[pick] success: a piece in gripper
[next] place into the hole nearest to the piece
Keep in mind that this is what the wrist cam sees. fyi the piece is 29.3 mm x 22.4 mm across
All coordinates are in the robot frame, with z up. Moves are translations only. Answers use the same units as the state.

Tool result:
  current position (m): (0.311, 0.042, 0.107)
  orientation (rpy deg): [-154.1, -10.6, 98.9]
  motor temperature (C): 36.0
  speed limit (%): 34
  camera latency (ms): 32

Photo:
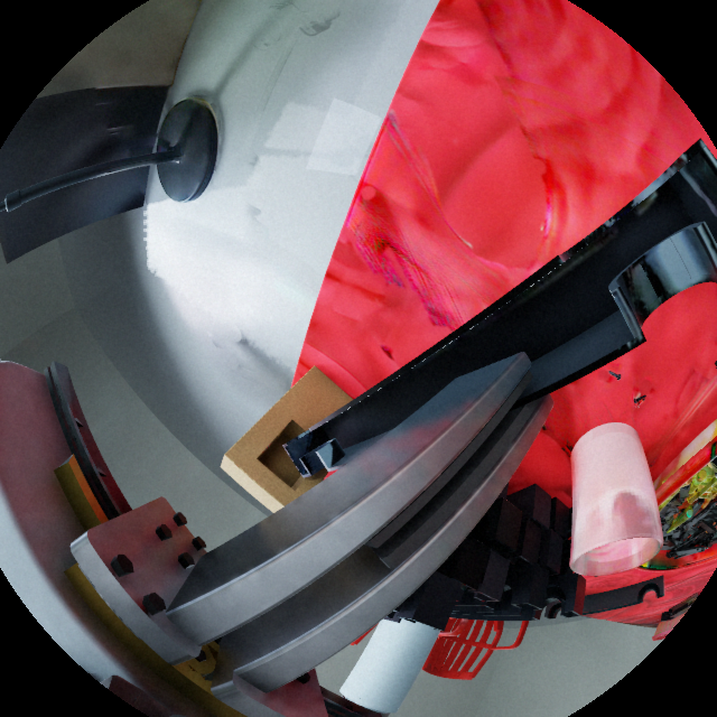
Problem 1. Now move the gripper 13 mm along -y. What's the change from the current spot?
(0.000, -0.013, 0.000)
